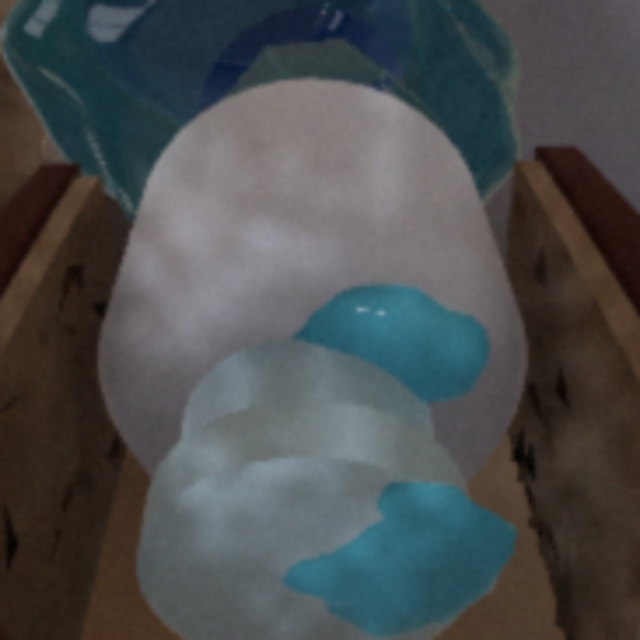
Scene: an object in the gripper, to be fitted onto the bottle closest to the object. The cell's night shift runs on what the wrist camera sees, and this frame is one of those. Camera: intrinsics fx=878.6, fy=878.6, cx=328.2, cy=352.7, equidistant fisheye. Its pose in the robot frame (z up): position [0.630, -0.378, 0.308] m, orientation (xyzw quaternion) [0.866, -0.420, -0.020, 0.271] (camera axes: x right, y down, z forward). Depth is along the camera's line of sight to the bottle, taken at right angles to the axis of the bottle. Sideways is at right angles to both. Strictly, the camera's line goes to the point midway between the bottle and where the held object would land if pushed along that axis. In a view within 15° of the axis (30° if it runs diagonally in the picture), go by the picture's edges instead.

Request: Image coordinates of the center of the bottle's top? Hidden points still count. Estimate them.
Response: (344, 179)

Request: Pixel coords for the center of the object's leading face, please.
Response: (310, 243)

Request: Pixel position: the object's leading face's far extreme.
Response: (383, 364)

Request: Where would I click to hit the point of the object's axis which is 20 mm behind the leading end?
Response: (313, 383)

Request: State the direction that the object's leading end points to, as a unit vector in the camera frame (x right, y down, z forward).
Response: [-0.03, -0.60, 0.80]

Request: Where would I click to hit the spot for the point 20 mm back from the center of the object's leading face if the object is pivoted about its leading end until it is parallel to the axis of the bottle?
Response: (361, 352)

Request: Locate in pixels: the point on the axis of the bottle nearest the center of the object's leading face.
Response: (384, 239)

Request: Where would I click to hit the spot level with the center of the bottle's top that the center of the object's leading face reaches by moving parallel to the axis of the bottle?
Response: (282, 182)

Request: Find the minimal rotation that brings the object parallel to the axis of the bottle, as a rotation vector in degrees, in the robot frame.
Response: [3, 12, 0]

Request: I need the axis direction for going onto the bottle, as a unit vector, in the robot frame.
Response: [0.00, 0.00, -1.00]

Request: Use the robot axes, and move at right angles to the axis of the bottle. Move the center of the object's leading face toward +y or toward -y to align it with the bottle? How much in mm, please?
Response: -y, 5 mm

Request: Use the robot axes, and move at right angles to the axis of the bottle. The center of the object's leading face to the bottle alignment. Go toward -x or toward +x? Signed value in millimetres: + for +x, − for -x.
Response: 4

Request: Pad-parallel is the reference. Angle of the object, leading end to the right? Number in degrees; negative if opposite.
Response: 0

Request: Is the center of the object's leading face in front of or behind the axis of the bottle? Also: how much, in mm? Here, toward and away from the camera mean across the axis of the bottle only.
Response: in front, 3 mm

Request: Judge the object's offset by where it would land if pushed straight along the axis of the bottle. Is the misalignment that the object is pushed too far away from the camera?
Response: No

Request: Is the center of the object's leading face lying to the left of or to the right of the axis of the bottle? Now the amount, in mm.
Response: left, 6 mm

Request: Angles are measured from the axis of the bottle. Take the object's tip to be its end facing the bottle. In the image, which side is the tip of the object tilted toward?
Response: Right

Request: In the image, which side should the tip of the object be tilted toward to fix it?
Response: Left

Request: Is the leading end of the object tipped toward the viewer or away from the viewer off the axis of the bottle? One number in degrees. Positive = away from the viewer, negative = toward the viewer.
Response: -2

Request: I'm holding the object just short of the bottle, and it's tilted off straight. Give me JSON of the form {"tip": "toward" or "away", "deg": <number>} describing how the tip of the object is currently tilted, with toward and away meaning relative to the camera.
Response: {"tip": "toward", "deg": 2}
